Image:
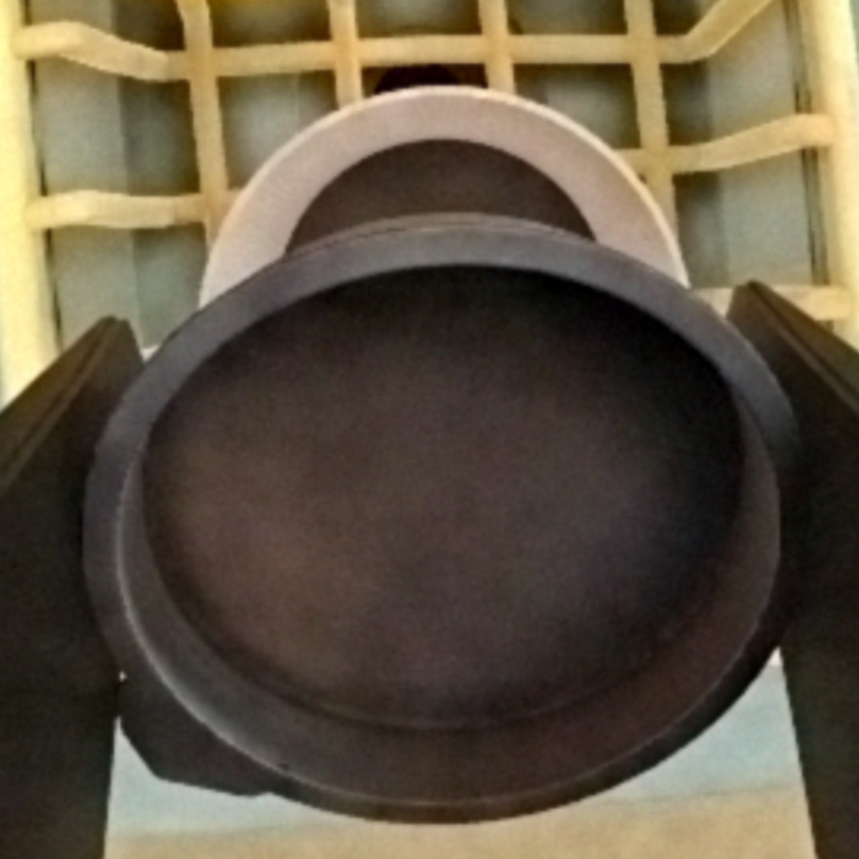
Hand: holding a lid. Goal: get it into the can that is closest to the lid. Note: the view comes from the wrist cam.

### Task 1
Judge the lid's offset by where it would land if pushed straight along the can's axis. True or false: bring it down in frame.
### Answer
False

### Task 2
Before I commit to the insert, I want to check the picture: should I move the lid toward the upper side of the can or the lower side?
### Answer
Move it toward the upper side in the picture.

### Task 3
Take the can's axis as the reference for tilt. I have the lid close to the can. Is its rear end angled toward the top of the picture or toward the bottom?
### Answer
Bottom

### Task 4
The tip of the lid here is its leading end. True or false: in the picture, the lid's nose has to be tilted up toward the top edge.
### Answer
False
